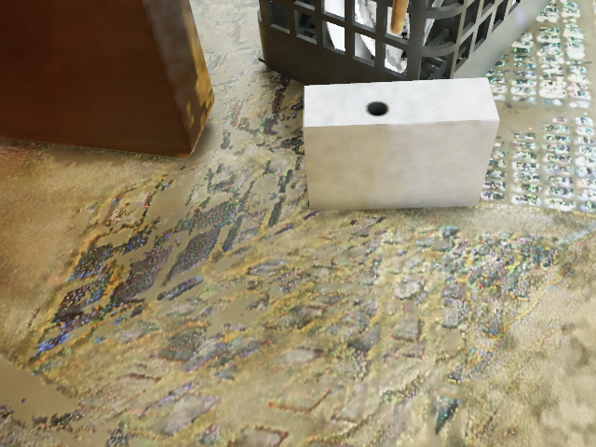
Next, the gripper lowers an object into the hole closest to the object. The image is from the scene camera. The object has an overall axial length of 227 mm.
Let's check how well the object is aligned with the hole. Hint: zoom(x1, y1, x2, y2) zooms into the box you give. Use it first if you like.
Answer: zoom(310, 0, 450, 140)
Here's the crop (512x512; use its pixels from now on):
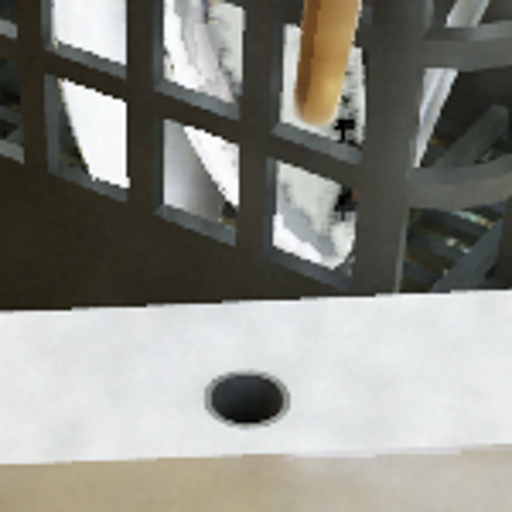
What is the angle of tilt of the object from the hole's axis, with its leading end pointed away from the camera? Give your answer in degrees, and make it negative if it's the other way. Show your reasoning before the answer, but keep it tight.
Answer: If it were straight, the object would be seen about 56° from end-on
It's seen about 53° from end-on
Its upper end leans 56 - 53 = 3° closer to the camera, so its leading end points farther from the camera
=> 3
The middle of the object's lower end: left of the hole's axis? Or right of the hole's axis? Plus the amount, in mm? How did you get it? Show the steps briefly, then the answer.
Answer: Leading end at [314, 111], hole at [247, 399]
Gap along the axis ≈ 28.2 mm
Pushed straight in, it lands at [293, 414]
Its miss has a component of 47.5 px right
Scale that way ≈ 12.41 px/mm
Offset = 47.5 / 12.41 = 3.8 mm
=> 3.8 mm right
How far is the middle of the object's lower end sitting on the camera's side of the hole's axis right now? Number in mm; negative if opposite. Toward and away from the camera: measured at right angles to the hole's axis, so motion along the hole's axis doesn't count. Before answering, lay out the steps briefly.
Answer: Leading end at [314, 111], hole at [247, 399]
Gap along the axis ≈ 28.2 mm
Pushed straight in, it lands at [293, 414]
Its miss has a component of 13.5 px closer to the camera
Scale that way ≈ 8.26 px/mm
Offset = 13.5 / 8.26 = 1.6 mm
=> 1.6
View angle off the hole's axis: 49°
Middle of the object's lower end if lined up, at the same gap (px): [260, 97]
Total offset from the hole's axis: 4.2 mm
